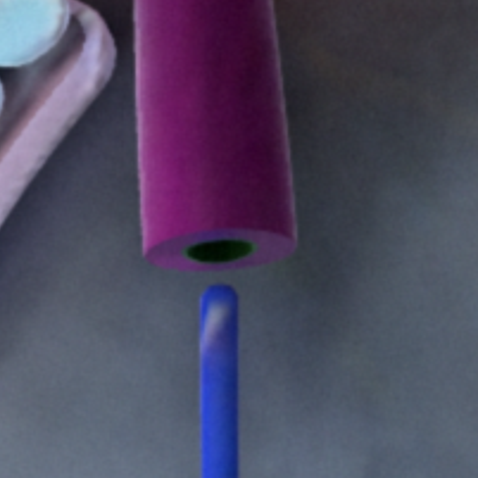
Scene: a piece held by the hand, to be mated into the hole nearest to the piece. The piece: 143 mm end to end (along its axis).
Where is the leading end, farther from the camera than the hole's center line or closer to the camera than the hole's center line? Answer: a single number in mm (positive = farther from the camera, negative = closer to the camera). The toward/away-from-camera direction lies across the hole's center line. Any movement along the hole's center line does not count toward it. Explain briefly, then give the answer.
Leading end at (219, 285), hole at (220, 252)
Gap along the axis ≈ 2.6 mm
Pushed straight in, it lands at (218, 269)
Its miss has a component of 17.4 px farther from the camera
Scale that way ≈ 1.77 px/mm
Offset = 17.4 / 1.77 = 9.8 mm
=> 9.8
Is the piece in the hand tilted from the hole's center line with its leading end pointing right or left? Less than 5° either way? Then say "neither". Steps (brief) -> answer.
Leading end at (219, 285)
20 mm back along its center line: (220, 411)
If it were straight, that would be at (228, 411)
The difference has a component of 8.2 px left
At about 6.58 px/mm, that's 8.2 / 6.58 = 1.2 mm
Its back end leans asin(1.2 / 20) = 3° that way, so its leading end points right
=> neither
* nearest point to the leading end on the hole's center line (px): (221, 269)
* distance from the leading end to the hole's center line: 9.8 mm
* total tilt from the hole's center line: 4°
